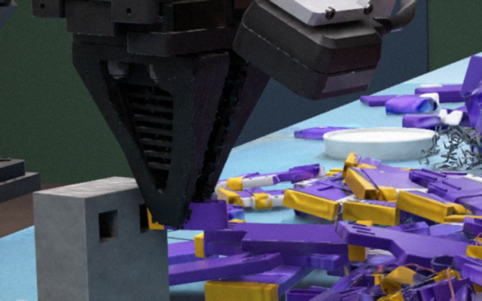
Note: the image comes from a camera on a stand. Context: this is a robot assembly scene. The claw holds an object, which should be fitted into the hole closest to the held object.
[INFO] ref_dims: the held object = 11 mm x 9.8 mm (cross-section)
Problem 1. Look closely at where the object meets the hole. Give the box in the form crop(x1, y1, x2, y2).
crop(100, 130, 240, 270)
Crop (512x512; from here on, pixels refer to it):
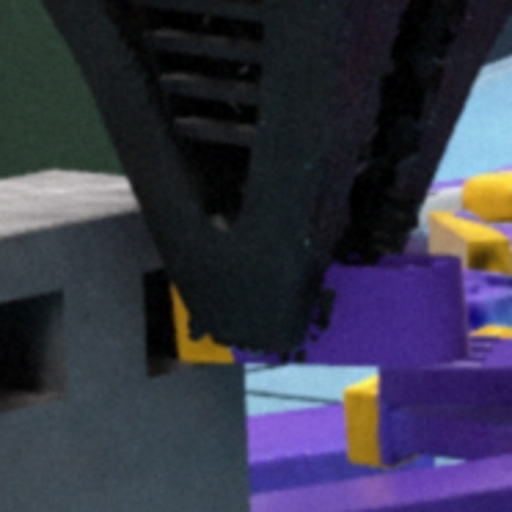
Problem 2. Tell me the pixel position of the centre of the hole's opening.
(177, 318)
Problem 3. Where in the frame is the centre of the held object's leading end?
(185, 306)
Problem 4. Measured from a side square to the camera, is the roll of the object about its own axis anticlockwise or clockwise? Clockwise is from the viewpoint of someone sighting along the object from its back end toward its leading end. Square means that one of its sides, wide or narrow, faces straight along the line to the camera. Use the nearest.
anticlockwise
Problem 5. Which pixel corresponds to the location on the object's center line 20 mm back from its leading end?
(317, 309)
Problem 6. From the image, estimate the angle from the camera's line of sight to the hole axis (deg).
48.0
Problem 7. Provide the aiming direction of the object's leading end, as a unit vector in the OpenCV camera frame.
[-0.77, 0.01, 0.64]
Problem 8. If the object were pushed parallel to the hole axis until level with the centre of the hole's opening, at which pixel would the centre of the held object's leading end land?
(163, 304)
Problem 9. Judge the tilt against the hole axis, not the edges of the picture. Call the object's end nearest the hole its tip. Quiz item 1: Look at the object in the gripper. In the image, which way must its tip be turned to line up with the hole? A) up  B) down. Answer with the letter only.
A
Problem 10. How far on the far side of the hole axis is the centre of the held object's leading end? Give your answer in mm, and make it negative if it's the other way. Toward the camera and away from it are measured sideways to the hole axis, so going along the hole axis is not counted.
-2.7
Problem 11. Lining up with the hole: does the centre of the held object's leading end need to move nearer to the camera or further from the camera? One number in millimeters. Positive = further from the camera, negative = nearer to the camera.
+2.7
